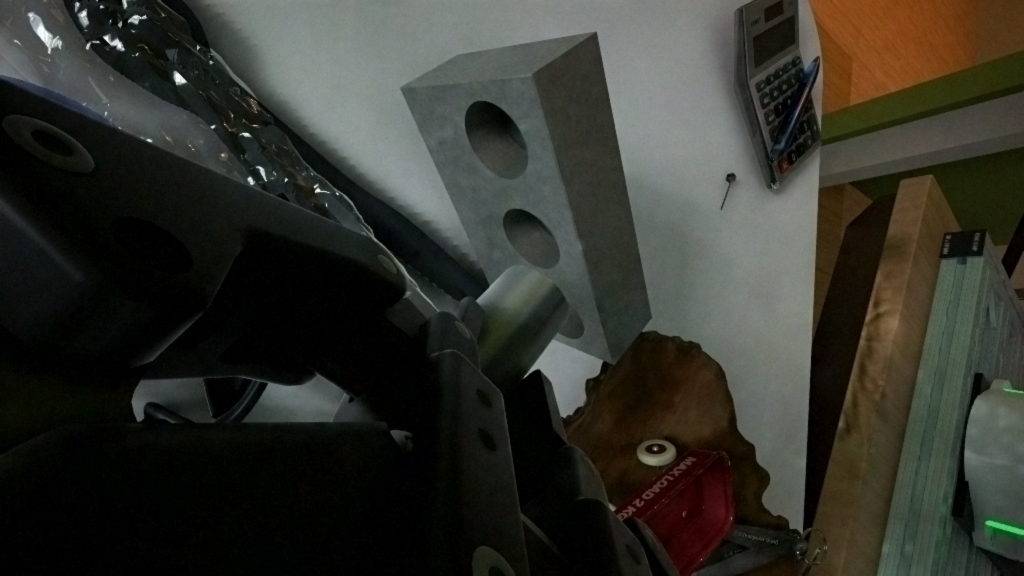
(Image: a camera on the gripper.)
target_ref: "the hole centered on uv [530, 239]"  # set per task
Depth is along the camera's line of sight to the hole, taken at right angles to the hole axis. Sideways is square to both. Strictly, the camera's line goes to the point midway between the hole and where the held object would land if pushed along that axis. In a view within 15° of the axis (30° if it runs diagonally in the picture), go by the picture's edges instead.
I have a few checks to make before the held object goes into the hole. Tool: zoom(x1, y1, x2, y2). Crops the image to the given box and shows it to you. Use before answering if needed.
zoom(350, 140, 720, 510)
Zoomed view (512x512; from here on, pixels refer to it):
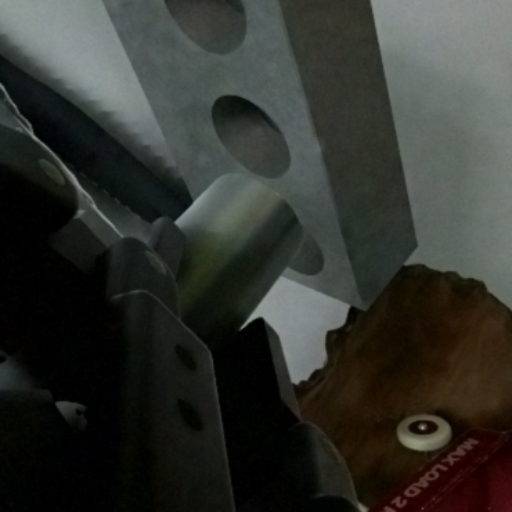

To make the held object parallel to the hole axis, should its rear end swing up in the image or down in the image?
up

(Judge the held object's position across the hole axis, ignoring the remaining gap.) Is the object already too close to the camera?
Yes

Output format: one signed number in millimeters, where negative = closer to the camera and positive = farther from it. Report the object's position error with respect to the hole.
-18.1

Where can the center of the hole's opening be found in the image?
(249, 138)

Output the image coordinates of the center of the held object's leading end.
(258, 214)

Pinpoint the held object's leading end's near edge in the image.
(282, 195)

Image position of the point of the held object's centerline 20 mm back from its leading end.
(209, 270)

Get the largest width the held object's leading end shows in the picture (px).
109

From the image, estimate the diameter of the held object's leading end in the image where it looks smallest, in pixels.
57

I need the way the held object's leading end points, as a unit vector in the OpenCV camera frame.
[0.58, -0.64, 0.50]

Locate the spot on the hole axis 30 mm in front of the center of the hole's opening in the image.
(179, 202)

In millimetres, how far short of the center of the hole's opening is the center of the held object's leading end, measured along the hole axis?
24.8 mm

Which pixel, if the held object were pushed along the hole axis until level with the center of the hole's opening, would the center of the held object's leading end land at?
(316, 155)

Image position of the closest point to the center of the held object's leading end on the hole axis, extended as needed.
(192, 190)
